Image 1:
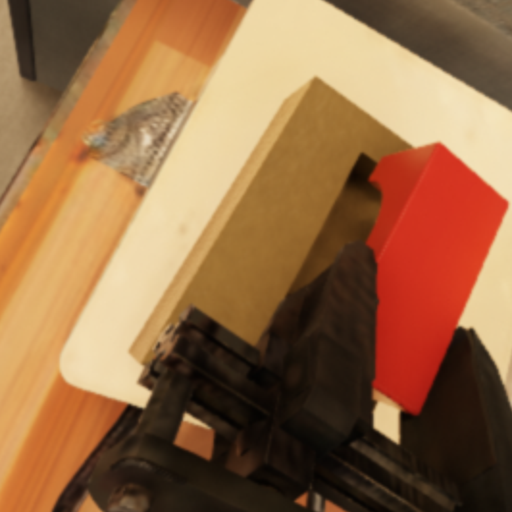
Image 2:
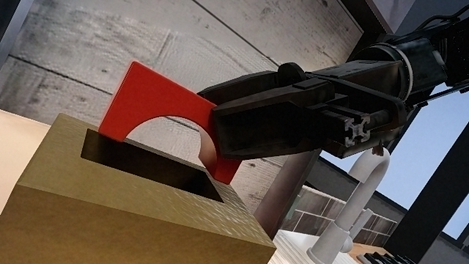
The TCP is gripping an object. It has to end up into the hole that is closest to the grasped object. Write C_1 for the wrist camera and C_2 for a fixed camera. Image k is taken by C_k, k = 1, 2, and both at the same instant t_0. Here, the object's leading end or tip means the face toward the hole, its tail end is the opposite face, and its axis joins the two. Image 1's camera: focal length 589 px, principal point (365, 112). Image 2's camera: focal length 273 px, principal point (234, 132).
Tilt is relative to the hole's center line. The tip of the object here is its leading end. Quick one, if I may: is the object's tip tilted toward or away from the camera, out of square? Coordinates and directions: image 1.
Toward
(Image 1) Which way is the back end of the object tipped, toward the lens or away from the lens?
Away from the lens
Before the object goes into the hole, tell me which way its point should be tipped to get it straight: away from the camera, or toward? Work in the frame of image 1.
Away
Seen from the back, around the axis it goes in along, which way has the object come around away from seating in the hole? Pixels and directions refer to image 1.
Clockwise
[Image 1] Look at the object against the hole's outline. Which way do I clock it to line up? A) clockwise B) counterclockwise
B
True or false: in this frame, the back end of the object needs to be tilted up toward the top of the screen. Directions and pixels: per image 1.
True
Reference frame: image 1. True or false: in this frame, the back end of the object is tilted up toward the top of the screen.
False
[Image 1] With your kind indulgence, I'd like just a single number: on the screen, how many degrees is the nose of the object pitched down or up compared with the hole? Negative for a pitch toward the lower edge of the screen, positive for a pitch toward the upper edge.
+2°
